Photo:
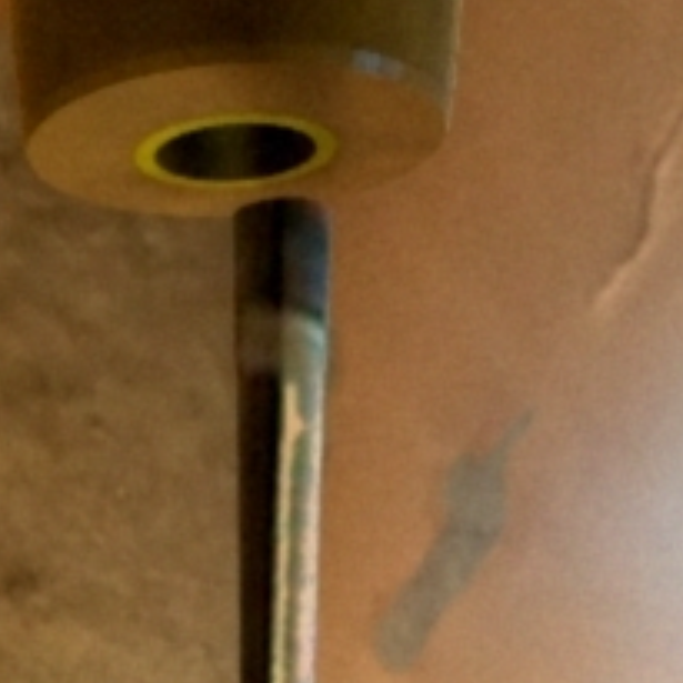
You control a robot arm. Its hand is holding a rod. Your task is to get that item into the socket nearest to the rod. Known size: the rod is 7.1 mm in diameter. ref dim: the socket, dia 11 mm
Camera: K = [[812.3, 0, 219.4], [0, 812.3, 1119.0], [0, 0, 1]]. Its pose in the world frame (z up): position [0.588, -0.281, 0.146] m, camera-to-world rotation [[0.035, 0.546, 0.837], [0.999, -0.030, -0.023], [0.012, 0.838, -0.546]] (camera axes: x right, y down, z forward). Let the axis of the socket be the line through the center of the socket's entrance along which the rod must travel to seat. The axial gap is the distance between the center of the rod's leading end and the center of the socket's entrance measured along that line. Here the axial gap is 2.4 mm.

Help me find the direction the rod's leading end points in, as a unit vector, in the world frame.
[-0.92, 0.01, -0.38]
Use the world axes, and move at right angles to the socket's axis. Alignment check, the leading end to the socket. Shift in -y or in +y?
-y
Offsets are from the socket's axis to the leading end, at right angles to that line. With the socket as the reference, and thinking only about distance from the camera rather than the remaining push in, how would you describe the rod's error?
Further from the camera than the target
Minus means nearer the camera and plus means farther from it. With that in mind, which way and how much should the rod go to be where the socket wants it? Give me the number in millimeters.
-2.6 mm
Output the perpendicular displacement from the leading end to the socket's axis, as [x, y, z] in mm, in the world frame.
[-0.9, -3.3, 2.3]
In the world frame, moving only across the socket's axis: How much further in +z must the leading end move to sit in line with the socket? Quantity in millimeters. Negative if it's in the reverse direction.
2.3
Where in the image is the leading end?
[281, 215]
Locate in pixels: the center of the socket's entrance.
[235, 154]
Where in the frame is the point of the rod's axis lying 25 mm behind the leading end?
[276, 621]
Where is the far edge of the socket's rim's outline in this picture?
[237, 181]
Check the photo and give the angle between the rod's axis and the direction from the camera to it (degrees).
76°
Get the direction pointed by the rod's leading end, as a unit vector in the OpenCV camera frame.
[-0.03, -0.82, -0.56]
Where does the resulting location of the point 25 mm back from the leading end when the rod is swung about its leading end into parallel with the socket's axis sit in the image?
[279, 620]
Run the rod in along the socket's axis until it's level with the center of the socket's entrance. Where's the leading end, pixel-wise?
[282, 164]
